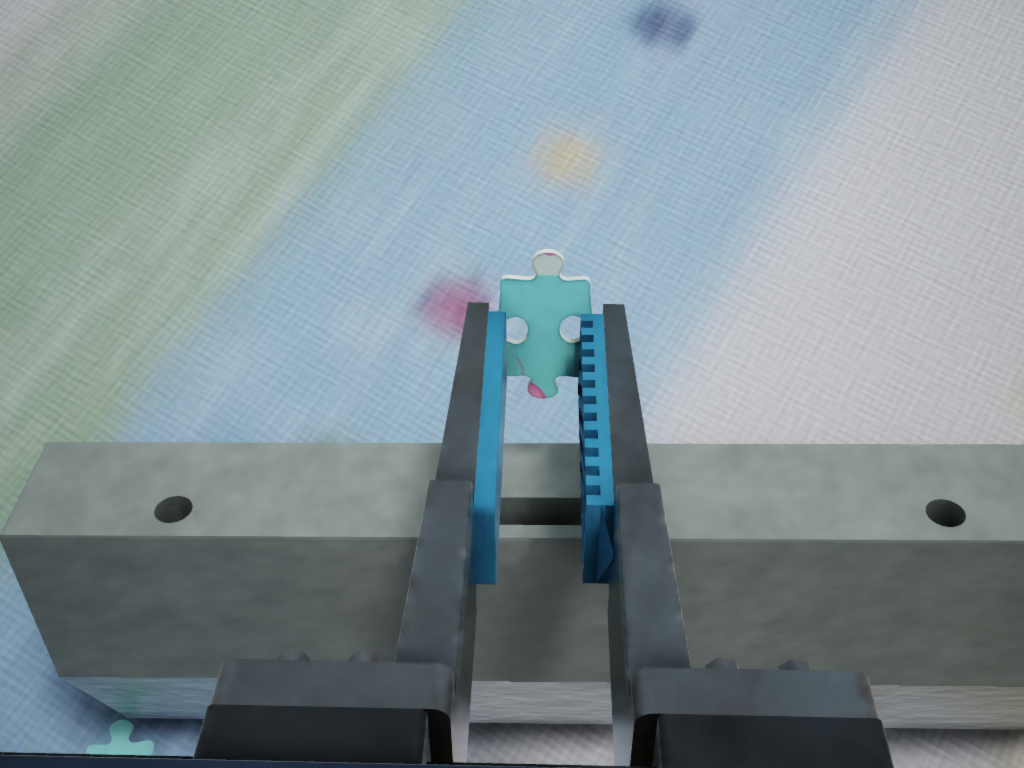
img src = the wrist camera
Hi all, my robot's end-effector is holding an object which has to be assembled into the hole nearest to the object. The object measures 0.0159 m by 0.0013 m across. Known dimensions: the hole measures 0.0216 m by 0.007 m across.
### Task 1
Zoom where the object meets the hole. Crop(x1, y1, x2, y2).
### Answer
crop(290, 140, 720, 570)
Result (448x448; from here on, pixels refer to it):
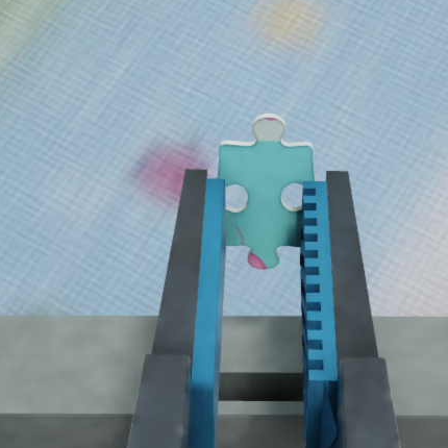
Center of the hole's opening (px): (275, 386)
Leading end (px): (263, 267)
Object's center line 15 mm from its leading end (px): (265, 192)
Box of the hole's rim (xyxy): [212, 372, 338, 401]
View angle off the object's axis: 55°
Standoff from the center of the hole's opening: 18.2 mm
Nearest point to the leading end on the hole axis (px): (275, 308)
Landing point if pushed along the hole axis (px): (264, 344)
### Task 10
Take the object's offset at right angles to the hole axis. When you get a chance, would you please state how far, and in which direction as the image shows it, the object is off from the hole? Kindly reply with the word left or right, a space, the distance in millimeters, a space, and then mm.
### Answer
left 2.0 mm
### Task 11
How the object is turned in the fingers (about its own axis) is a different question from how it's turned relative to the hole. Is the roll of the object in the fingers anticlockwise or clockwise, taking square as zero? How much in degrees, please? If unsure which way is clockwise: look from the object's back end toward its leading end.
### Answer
0°
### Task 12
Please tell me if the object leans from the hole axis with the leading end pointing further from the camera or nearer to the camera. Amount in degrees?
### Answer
Nearer, 5°
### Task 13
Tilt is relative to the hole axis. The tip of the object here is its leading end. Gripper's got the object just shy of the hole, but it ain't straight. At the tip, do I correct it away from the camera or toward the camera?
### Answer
Away
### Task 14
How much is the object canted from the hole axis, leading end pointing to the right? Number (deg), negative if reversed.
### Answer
-1
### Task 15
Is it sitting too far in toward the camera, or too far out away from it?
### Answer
Too far out away from it
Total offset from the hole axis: 10.8 mm
